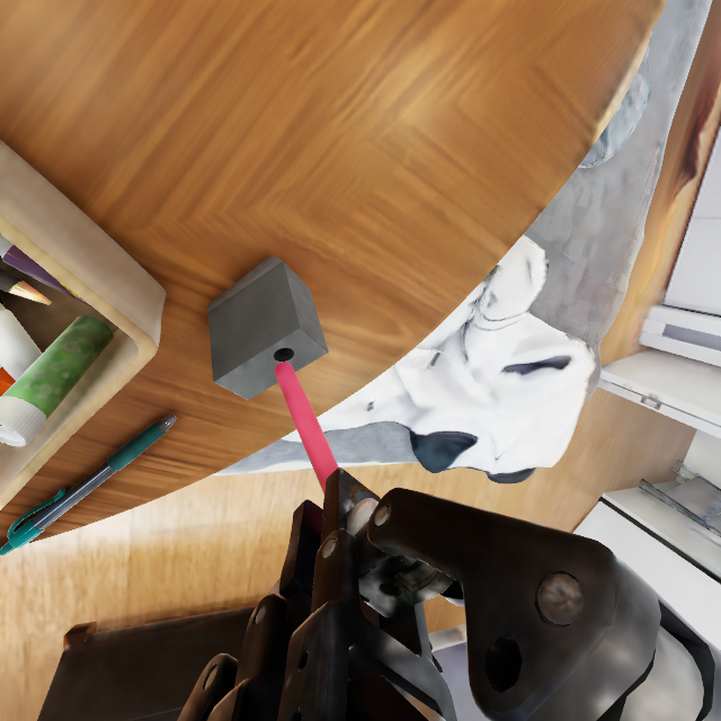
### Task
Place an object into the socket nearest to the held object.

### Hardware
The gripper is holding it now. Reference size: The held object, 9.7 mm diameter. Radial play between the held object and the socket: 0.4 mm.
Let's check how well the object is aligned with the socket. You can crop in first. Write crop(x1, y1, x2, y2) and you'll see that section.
crop(210, 310, 350, 450)
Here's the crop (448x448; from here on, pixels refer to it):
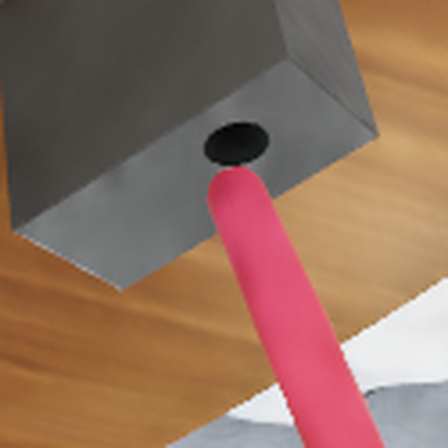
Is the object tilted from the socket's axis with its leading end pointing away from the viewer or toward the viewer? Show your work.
Leading end at x=230, y=182
30 mm back along its center line: x=291, y=323
If it were straight, that would be at x=264, y=346
The difference has a component of 13.2 px toward the viewer
At about 3.86 px/mm, that's 13.2 / 3.86 = 3.4 mm
Its back end leans asin(3.4 / 30) = 7° that way, so its leading end points away from the viewer
=> away
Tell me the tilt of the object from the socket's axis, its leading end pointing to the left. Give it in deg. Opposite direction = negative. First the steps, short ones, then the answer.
Leading end at x=230, y=182
30 mm back along its center line: x=291, y=323
If it were straight, that would be at x=264, y=346
The difference has a component of 31.6 px to the right
At about 7.3 px/mm, that's 31.6 / 7.3 = 4.3 mm
Its back end leans asin(4.3 / 30) = 8° that way, so its leading end points to the left
=> 8
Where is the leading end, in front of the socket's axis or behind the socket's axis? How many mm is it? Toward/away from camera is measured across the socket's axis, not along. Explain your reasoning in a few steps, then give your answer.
Leading end at x=230, y=182, socket at x=236, y=144
Gap along the axis ≈ 9.1 mm
Pushed straight in, it lands at x=221, y=137
Its miss has a component of 9.8 px toward the viewer
Scale that way ≈ 4.15 px/mm
Offset = 9.8 / 4.15 = 2.4 mm
=> in front, 2.4 mm
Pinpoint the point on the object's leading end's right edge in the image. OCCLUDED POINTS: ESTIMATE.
x=255, y=174
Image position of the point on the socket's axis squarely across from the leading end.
x=246, y=188
